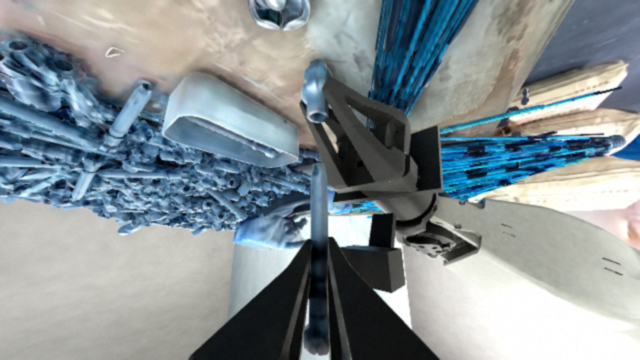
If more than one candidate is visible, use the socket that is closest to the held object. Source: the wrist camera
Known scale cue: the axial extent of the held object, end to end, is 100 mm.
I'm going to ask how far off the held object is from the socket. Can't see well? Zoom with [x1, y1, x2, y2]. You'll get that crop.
[280, 80, 430, 230]
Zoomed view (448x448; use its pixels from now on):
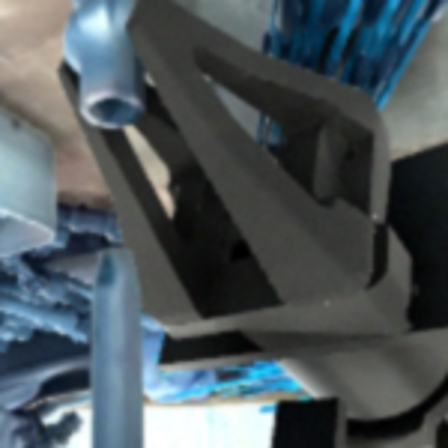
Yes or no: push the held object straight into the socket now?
Yes. It's lined up and straight, so slide it straight in.
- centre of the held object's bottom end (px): [116, 252]
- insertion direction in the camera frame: [-0.01, -0.97, 0.25]
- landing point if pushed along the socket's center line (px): [114, 110]
